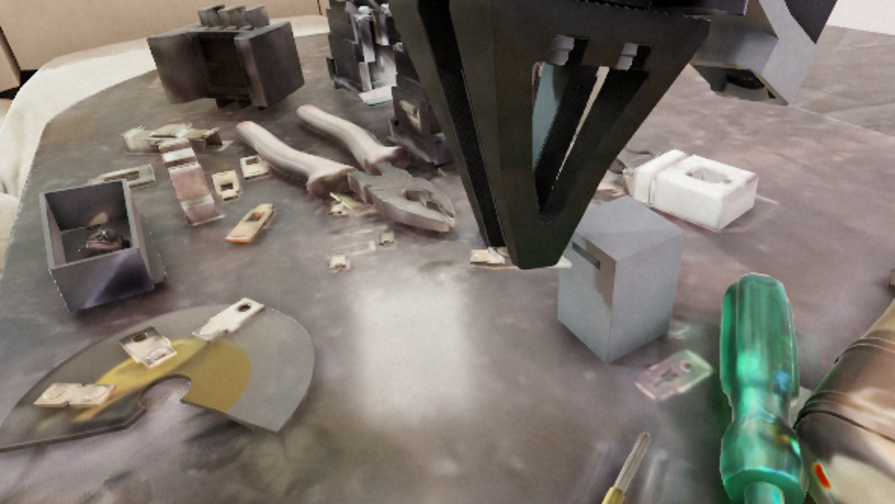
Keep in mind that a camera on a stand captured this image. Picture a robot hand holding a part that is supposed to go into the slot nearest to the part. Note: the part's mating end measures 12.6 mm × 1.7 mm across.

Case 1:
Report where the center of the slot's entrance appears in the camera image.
(585, 254)
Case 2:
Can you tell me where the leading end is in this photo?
(560, 258)
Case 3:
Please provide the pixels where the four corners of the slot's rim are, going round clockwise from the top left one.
(572, 241), (598, 261), (597, 268), (572, 248)
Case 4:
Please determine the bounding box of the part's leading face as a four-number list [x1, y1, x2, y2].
[549, 248, 573, 268]
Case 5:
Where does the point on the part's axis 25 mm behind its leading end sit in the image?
(497, 255)
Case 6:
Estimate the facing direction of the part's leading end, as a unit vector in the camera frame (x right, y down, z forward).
[0.81, 0.05, 0.58]
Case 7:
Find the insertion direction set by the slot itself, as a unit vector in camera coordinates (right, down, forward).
[0.84, -0.32, 0.44]
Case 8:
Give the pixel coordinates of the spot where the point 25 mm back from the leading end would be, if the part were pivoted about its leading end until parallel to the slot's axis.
(495, 284)
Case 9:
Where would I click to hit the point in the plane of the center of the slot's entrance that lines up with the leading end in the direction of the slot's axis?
(583, 248)
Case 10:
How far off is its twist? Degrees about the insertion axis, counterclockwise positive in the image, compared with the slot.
+6.8
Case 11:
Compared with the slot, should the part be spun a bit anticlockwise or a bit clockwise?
clockwise
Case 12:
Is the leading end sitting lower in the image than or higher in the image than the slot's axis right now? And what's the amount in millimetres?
higher, 2.0 mm
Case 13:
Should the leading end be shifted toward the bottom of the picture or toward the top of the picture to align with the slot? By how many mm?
down, 2.0 mm
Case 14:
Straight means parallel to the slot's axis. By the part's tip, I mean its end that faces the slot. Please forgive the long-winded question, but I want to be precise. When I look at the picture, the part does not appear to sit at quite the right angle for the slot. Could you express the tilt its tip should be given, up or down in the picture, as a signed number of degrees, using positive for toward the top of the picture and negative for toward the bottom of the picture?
+18.7°
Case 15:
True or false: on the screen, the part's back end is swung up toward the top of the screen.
True
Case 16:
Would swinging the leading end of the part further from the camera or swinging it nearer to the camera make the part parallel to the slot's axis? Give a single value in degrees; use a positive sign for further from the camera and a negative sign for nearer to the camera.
-12.7
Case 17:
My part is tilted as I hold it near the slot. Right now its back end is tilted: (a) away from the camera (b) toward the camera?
b
